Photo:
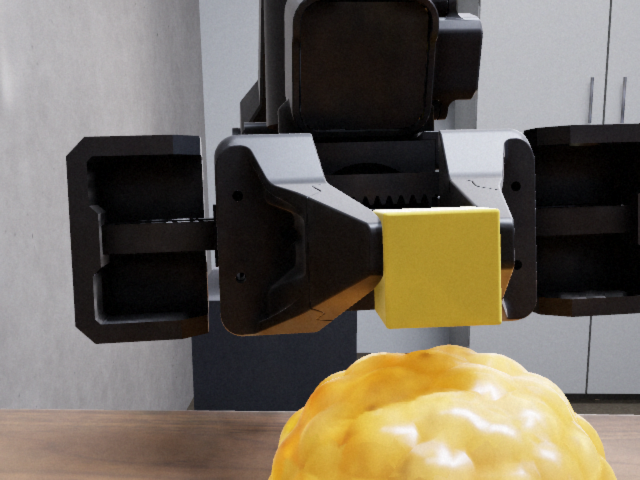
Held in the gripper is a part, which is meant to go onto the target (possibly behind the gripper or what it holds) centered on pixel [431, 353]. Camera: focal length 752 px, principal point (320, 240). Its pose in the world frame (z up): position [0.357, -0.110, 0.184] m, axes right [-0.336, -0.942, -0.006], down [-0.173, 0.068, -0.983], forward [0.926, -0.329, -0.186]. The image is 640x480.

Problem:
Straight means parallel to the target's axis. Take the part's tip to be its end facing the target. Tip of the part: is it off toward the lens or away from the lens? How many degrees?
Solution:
Toward the lens, 7°
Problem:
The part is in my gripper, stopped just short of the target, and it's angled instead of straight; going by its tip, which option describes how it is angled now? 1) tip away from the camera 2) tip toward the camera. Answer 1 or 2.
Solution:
2
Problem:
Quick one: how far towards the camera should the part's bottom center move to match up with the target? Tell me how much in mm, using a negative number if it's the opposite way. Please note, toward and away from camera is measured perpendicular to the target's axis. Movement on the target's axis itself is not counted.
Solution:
-3
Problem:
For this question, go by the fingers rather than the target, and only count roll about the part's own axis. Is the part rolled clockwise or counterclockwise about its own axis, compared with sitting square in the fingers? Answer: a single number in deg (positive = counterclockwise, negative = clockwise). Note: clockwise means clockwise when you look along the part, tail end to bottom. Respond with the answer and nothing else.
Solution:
-6
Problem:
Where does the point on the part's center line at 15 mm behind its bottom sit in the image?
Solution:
(432, 251)
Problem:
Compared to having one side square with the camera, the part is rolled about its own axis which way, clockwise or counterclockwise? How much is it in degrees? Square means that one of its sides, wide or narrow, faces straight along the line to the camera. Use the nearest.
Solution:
10° counterclockwise
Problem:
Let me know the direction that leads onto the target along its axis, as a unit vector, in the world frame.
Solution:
[0.00, 0.00, -1.00]
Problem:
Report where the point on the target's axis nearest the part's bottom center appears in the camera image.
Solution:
(432, 314)
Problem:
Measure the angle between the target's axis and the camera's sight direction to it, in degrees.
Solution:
71
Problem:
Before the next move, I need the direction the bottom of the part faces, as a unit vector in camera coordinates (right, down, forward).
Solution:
[0.03, 1.00, 0.06]
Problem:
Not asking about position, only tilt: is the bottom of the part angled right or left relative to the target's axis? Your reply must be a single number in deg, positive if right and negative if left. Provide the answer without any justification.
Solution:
+3
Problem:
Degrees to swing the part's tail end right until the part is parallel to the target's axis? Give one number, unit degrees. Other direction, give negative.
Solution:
+3
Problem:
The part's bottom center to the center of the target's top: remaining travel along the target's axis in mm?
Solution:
9 mm
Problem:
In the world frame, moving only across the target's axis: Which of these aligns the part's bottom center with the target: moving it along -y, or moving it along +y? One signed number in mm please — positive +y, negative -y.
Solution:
-1
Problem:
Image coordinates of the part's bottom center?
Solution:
(434, 317)
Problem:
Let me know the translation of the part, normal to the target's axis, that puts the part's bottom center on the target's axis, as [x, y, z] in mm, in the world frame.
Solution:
[2.7, -1.0, 0.0]
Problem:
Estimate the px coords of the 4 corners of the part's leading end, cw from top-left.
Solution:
(374, 311), (475, 307), (502, 325), (386, 329)
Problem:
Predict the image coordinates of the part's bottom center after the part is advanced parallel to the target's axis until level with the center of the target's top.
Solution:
(433, 357)
